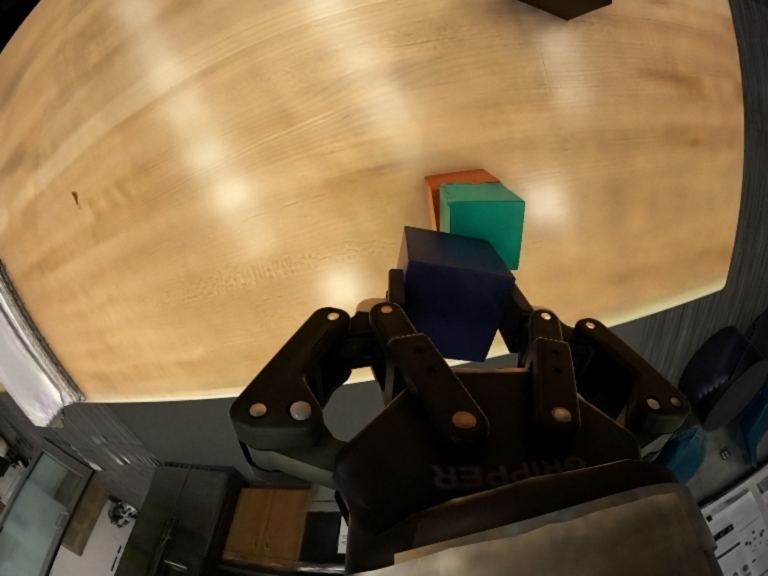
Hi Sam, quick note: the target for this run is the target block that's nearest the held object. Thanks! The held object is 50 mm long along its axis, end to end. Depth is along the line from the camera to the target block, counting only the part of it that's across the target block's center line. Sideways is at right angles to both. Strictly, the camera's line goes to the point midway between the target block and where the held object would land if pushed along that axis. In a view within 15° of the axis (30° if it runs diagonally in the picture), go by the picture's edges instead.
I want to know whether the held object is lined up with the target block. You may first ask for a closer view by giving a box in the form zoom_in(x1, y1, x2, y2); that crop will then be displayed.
zoom_in(360, 150, 640, 430)
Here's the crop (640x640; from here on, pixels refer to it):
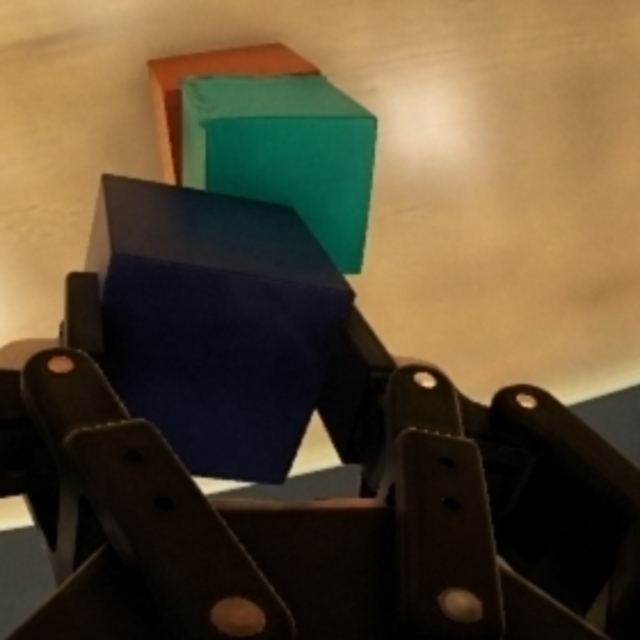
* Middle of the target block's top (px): (287, 200)
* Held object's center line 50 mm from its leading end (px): (207, 384)
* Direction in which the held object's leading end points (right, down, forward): [0.02, -0.47, 0.88]
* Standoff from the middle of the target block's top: 1.9 mm
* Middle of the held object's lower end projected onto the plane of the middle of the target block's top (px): (178, 274)
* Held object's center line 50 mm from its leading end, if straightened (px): (207, 389)
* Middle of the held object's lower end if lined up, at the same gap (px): (289, 203)

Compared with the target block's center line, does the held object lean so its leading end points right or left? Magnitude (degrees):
Left, 1 deg

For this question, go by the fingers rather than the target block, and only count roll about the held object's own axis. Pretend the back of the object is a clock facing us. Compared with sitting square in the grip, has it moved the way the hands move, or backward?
It has moved the way the hands move, 6°.

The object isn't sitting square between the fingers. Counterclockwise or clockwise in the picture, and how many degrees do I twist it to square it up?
Counterclockwise, 6°

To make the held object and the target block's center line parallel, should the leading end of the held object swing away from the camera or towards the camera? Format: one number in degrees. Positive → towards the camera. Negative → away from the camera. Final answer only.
1

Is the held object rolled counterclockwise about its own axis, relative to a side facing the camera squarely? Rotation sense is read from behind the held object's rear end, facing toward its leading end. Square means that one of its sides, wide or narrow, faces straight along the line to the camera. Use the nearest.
No

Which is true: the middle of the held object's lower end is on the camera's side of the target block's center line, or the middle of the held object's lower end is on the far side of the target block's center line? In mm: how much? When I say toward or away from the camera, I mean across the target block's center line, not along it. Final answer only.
Far side, 6.6 mm

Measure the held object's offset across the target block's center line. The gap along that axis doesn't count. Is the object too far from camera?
Yes

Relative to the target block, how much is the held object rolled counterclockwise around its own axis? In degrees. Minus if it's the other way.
-12

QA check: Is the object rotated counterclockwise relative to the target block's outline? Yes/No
No
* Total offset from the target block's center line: 34.3 mm
